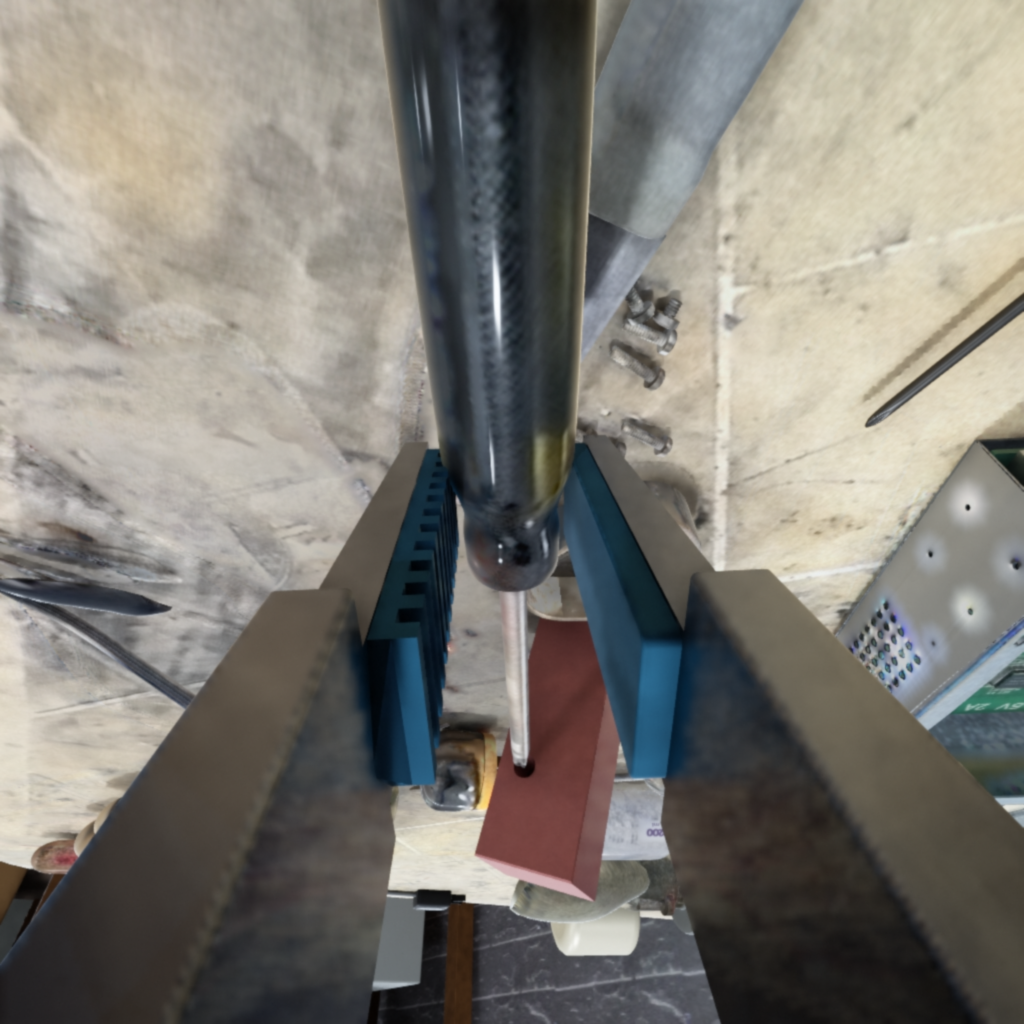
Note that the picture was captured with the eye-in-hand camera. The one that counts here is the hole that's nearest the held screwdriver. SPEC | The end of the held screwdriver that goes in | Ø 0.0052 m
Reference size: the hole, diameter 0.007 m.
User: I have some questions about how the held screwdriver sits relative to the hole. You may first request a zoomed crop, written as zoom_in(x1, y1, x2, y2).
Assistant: zoom_in(460, 720, 580, 840)
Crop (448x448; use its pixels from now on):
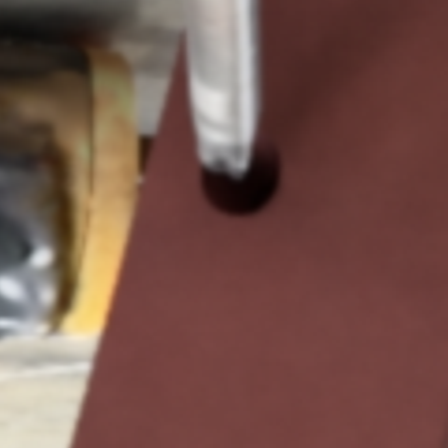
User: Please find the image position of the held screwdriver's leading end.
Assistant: (229,165)
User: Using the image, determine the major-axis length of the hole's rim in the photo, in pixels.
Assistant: 91 px
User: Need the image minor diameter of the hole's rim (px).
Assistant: 79 px
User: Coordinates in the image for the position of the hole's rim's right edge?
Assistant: (282,166)
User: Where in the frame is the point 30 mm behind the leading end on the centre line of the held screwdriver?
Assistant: (223,11)
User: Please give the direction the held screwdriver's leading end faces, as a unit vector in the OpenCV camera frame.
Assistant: [0.03, 0.69, 0.72]
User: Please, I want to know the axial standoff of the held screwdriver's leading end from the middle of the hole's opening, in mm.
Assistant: 2 mm
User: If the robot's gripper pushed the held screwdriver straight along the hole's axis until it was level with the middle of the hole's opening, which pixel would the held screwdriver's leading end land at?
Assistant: (237,175)
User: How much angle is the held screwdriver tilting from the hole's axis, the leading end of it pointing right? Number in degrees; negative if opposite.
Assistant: -17
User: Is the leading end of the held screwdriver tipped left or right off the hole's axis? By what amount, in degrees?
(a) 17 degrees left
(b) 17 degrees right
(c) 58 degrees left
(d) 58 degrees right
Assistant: a
